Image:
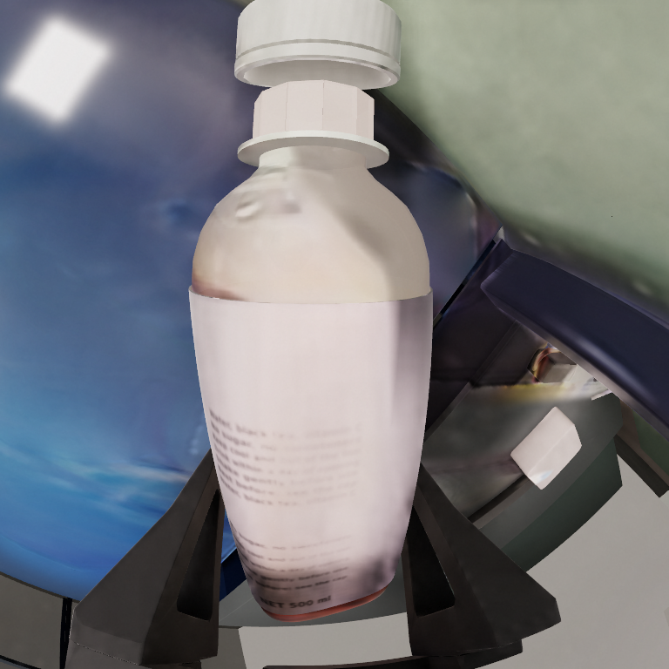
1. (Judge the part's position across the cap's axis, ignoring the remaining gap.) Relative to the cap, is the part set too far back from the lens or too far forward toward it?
Too far back from the lens, 14.2 mm.

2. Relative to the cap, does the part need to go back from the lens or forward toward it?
Forward toward the lens, 14.2 mm.

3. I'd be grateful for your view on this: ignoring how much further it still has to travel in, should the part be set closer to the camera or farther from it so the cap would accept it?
closer

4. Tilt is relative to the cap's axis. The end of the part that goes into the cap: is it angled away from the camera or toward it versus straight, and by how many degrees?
Away from the camera, 15°

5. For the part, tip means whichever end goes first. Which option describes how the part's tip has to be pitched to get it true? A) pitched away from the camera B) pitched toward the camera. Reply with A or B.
B
